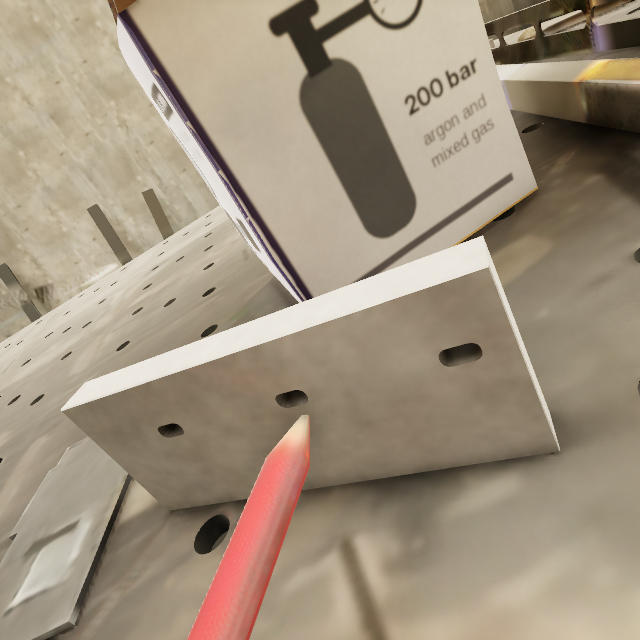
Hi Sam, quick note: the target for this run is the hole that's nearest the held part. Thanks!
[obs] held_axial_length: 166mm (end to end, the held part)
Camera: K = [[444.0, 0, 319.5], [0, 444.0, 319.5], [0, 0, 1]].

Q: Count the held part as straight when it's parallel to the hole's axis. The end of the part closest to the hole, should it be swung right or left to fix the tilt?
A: It should be swung left.

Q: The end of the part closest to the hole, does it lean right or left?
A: It leans right.

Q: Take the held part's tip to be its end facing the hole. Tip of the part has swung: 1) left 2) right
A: 2

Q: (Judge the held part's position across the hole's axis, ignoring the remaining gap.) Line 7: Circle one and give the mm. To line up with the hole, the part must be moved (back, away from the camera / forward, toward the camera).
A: Back, away from the camera, 4 mm

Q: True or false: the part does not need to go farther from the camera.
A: False

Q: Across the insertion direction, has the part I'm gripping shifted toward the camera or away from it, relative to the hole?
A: It has shifted toward the camera.

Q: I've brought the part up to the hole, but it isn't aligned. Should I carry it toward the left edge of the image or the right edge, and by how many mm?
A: The left edge, 5 mm

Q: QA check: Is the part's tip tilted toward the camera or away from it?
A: The tip is tilted 7° toward the camera.

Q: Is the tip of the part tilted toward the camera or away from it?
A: toward
